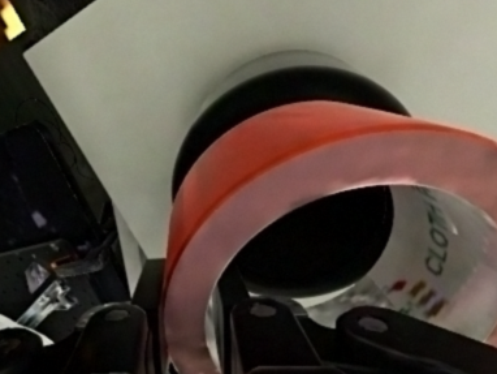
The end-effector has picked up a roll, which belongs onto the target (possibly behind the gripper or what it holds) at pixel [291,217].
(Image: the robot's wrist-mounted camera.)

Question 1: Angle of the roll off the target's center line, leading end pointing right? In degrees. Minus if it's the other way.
-12

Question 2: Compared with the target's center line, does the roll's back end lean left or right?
Right

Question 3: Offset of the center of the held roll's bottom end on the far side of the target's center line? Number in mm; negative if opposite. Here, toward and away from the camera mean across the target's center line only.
-2.0

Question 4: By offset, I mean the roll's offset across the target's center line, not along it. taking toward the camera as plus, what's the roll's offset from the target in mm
+2.0 mm

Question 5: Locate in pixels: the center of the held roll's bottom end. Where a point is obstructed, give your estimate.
[294, 236]

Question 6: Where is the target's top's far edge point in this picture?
[303, 287]

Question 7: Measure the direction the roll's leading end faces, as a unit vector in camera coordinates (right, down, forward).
[-0.01, -0.48, 0.88]

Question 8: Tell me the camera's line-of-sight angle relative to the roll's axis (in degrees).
34°

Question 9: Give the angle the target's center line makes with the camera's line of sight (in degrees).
28°

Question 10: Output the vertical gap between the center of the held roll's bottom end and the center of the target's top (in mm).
19.8 mm

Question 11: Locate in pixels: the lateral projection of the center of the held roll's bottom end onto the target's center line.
[295, 240]

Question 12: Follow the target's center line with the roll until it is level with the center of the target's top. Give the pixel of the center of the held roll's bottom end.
[290, 213]
